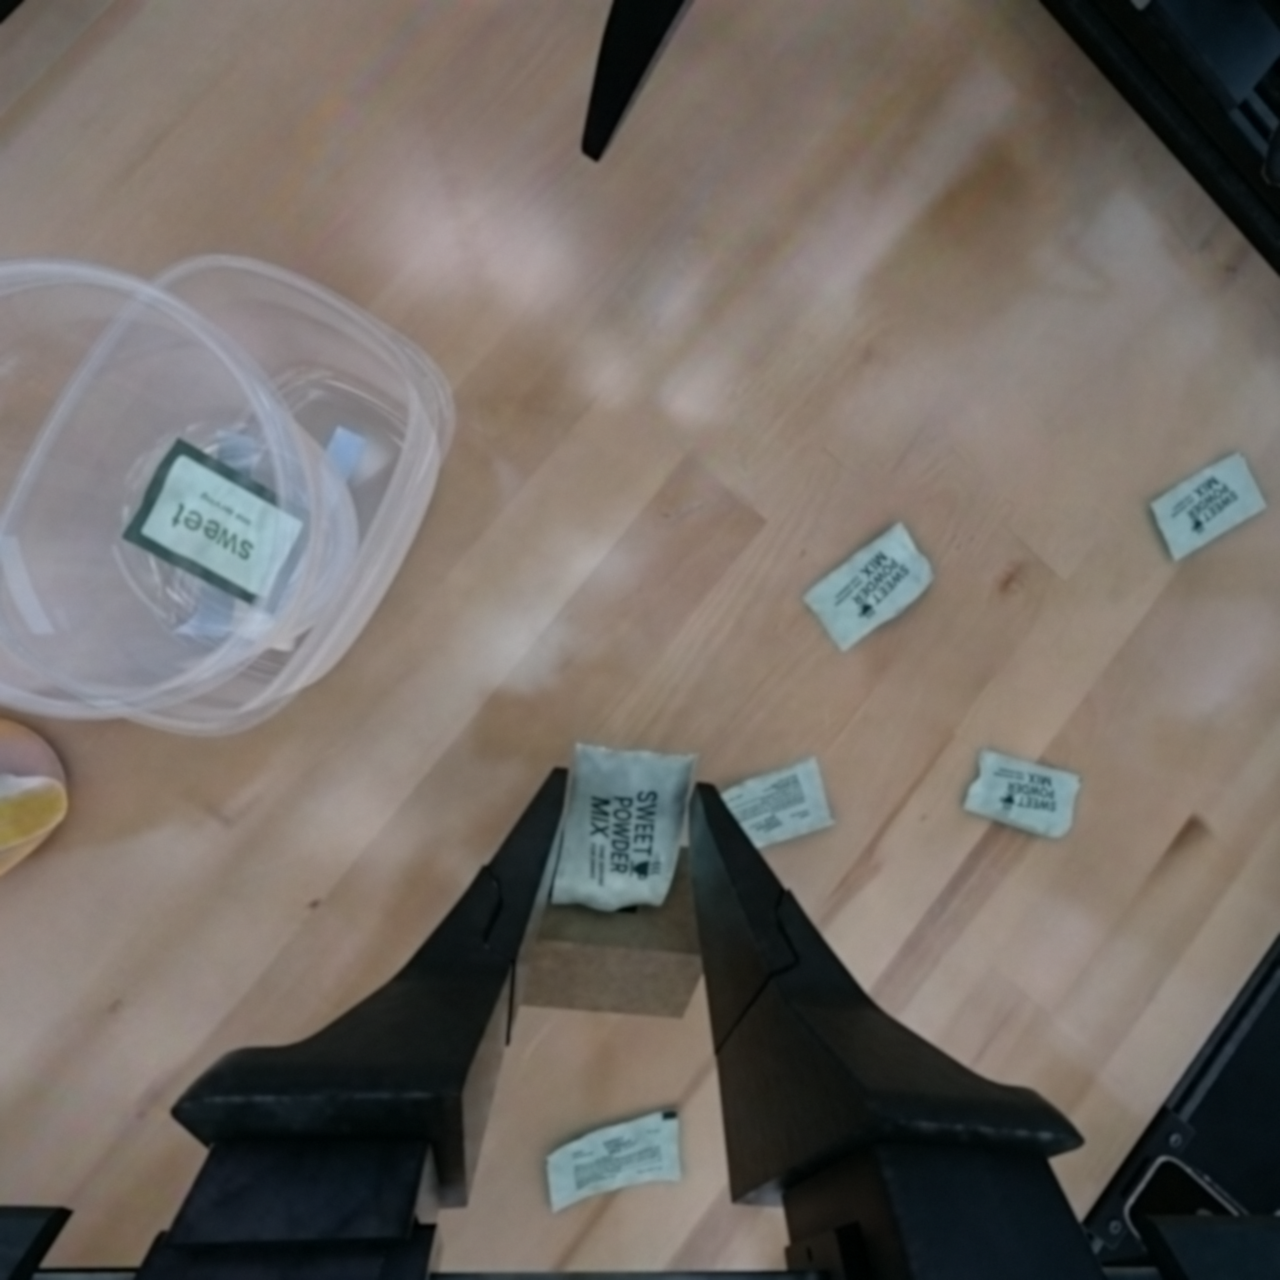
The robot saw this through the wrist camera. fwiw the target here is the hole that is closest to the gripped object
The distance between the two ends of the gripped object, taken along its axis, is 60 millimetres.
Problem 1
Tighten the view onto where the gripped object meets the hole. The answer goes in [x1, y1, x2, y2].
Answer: [500, 650, 770, 920]
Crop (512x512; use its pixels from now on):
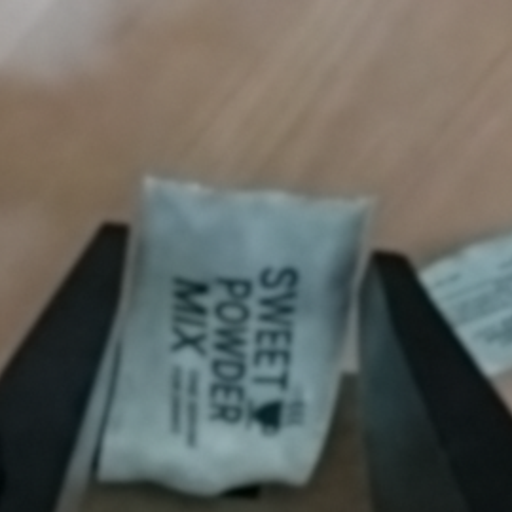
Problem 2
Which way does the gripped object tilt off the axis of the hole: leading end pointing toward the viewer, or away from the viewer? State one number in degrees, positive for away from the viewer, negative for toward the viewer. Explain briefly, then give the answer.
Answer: Leading end at [201, 485]
50 mm back along its center line: [253, 246]
If it were straight, that would be at [263, 252]
The difference has a component of 3.9 px away from the viewer
At about 5.14 px/mm, that's 3.9 / 5.14 = 0.8 mm
Its tail end leans asin(0.8 / 50) = 1° that way, so its leading end points toward the viewer
Answer: -1
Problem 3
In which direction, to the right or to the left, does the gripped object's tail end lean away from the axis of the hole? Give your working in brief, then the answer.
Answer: Leading end at [201, 485]
50 mm back along its center line: [253, 246]
If it were straight, that would be at [263, 252]
The difference has a component of 10.7 px to the left
At about 7.36 px/mm, that's 10.7 / 7.36 = 1.5 mm
Its tail end leans asin(1.5 / 50) = 2° that way, so its leading end points to the right
Answer: Left
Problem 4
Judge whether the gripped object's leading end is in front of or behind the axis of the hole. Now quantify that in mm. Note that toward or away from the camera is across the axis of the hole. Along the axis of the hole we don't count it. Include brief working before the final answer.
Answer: Leading end at [201, 485], hole at [166, 469]
Gap along the axis ≈ 1.4 mm
Pushed straight in, it lands at [200, 491]
Its miss has a component of 11.6 px toward the viewer
Scale that way ≈ 5.87 px/mm
Offset = 11.6 / 5.87 = 2.0 mm
Answer: 2.0 mm in front
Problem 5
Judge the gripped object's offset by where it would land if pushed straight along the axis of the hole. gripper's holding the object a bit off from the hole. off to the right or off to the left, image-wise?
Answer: to the right
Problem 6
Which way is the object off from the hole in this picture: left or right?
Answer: right
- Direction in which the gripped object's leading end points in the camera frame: [-0.17, 0.89, 0.41]
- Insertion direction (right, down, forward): [-0.20, 0.88, 0.43]
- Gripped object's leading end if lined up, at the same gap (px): [167, 464]
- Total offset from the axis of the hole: 6.5 mm
